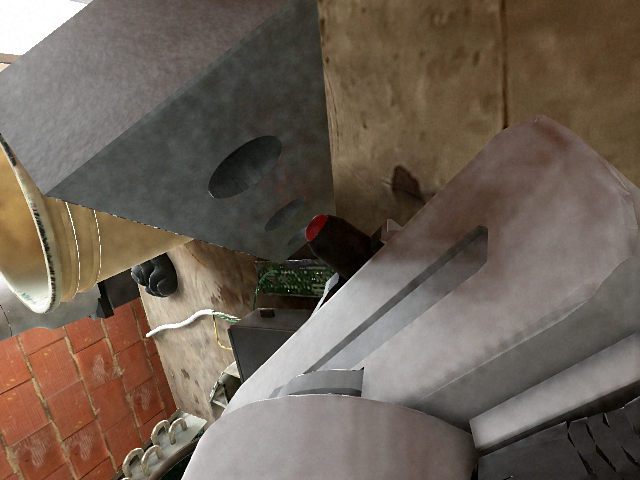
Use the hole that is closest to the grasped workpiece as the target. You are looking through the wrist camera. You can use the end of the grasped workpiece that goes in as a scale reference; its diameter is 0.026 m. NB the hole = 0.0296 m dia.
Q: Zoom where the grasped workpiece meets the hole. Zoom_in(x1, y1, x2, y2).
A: zoom_in(220, 140, 390, 310)
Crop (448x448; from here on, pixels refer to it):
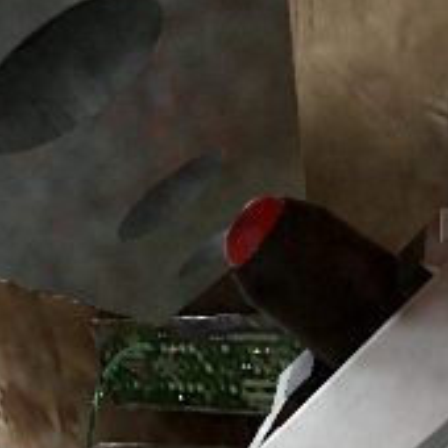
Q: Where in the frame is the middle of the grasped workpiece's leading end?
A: [235, 217]
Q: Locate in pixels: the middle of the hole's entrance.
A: [172, 196]
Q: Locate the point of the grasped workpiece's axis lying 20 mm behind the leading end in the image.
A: [311, 273]
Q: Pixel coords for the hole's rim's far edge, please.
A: [184, 208]
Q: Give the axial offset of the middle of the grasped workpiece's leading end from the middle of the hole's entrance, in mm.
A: 13.1
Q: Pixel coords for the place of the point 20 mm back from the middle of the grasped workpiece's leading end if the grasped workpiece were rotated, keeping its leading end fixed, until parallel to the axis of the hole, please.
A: [296, 291]
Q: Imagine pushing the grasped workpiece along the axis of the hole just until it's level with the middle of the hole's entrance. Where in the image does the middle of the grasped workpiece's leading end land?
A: [196, 170]
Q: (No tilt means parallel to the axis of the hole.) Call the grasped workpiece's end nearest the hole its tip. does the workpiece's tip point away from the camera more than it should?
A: no
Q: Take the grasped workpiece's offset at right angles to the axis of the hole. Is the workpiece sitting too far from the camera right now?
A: No
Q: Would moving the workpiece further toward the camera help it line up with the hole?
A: No
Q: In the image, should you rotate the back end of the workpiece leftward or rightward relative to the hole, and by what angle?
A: Leftward, 14°
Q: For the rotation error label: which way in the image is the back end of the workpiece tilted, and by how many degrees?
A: Right, 14°
